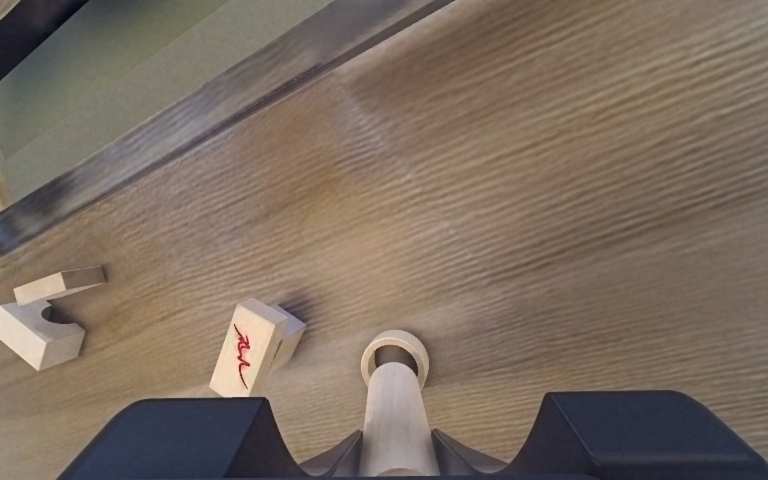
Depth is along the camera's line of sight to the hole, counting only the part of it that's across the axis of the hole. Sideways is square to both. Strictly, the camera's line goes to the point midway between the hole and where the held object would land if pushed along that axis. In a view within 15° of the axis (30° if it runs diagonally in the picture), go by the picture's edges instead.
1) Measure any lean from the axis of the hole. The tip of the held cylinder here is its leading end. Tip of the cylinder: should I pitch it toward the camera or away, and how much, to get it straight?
Toward, 11°

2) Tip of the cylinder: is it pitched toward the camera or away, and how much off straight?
Away, 11°

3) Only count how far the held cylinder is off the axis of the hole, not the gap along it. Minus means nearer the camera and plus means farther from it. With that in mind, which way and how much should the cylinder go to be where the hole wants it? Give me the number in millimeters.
-3.7 mm

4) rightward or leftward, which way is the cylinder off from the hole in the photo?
rightward

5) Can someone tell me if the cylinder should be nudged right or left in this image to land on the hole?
It should be nudged left.

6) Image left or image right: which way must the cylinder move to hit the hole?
Image left

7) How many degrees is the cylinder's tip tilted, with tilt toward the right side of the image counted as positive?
-12°

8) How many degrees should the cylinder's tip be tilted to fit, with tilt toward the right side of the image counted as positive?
12°

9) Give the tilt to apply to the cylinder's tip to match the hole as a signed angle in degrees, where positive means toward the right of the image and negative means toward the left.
+12°
